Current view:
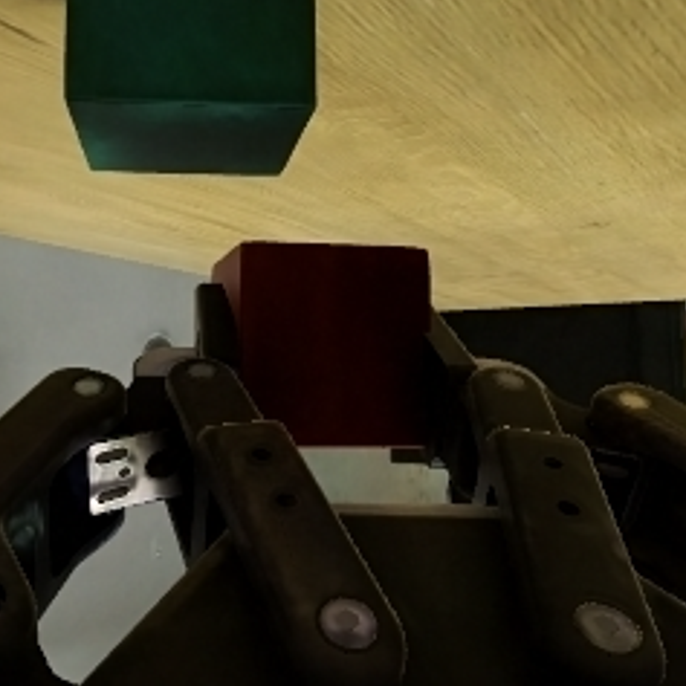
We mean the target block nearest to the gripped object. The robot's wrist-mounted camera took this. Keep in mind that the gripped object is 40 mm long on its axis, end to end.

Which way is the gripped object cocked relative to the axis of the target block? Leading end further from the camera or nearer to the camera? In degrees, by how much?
nearer, 0.5 degrees

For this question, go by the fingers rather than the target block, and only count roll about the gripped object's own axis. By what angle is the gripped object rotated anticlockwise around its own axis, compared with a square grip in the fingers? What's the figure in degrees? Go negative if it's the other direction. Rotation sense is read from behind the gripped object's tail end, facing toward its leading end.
-5.5

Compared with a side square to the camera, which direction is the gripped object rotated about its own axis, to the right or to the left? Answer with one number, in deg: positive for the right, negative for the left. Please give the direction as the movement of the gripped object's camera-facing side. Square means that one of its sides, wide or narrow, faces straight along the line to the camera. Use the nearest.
16.0

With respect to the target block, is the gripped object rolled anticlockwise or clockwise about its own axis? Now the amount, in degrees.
clockwise, 5.4 degrees

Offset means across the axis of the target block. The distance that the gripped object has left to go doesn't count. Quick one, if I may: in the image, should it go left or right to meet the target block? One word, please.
left

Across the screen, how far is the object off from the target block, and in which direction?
27 mm to the right
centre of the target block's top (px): (188, 145)
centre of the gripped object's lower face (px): (309, 256)
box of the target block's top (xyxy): [62, 102, 319, 177]
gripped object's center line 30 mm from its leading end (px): (309, 394)
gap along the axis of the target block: 26 mm
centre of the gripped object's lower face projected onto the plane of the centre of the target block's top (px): (308, 142)
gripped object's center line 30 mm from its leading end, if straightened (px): (310, 394)
